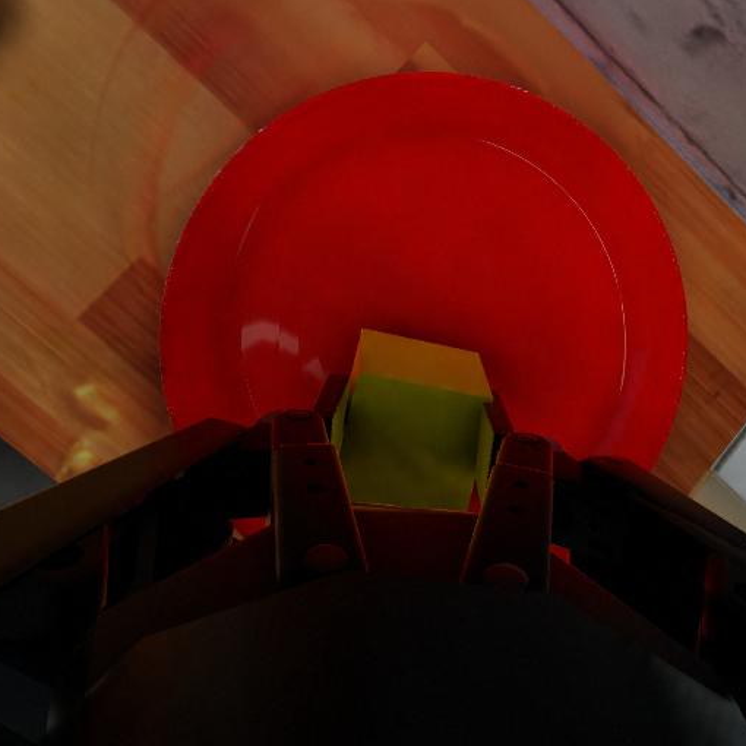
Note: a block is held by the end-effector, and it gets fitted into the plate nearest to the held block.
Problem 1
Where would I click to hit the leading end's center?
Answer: (407, 398)

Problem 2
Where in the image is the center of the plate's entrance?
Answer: (442, 335)

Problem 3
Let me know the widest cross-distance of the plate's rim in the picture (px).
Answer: 525 px

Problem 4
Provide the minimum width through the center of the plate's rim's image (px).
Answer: 513 px

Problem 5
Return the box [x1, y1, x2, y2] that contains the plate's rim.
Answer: [166, 76, 683, 598]

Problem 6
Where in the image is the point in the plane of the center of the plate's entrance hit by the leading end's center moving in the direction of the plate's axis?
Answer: (406, 396)

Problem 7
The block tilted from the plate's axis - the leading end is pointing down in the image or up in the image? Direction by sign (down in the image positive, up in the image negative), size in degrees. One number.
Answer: -3

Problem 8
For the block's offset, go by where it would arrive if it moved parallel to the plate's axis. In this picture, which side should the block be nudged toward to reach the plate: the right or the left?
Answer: It should be nudged toward the right.

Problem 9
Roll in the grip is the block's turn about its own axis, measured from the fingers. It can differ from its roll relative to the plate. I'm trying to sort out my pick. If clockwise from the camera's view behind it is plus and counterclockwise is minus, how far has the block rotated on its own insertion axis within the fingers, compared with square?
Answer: 8°

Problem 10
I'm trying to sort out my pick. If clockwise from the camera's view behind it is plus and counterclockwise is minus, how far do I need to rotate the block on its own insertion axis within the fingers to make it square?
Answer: -8°

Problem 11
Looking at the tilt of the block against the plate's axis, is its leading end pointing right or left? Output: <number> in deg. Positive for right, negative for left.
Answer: -1

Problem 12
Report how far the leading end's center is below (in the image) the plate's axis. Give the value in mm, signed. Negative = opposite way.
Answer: 20.5

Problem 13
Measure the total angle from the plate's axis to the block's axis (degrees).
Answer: 3°
